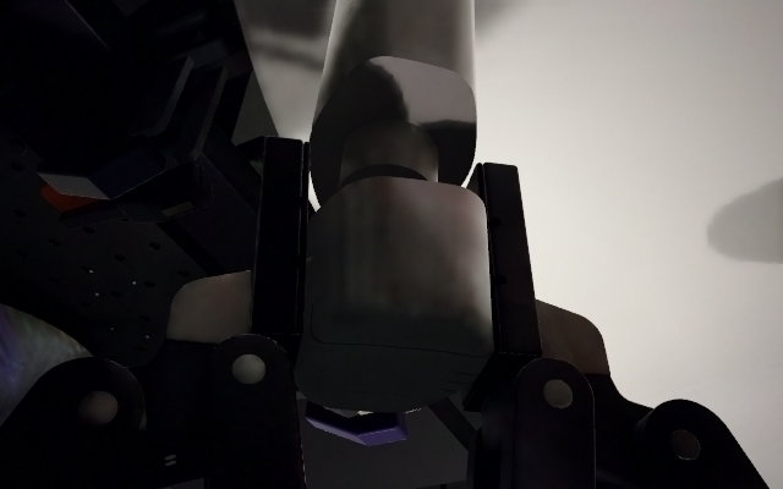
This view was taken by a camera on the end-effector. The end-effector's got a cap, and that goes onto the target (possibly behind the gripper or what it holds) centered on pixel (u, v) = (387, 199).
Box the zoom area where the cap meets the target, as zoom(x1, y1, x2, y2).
zoom(240, 50, 640, 450)
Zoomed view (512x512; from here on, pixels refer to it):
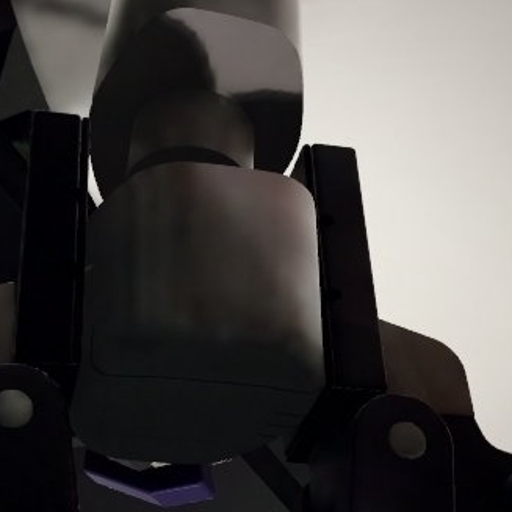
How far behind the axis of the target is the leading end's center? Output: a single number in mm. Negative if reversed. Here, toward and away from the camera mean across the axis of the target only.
-3
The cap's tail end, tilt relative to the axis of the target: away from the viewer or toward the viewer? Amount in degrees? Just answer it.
10° away
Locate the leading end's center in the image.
(190, 257)
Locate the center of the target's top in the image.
(189, 191)
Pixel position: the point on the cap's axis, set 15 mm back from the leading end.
(189, 364)
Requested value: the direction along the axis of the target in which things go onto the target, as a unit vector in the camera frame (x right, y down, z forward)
[0.05, -0.77, 0.63]
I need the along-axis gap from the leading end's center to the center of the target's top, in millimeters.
14
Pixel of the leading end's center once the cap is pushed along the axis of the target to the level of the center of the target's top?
(195, 178)
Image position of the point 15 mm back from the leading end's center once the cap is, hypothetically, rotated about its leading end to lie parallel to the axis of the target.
(183, 353)
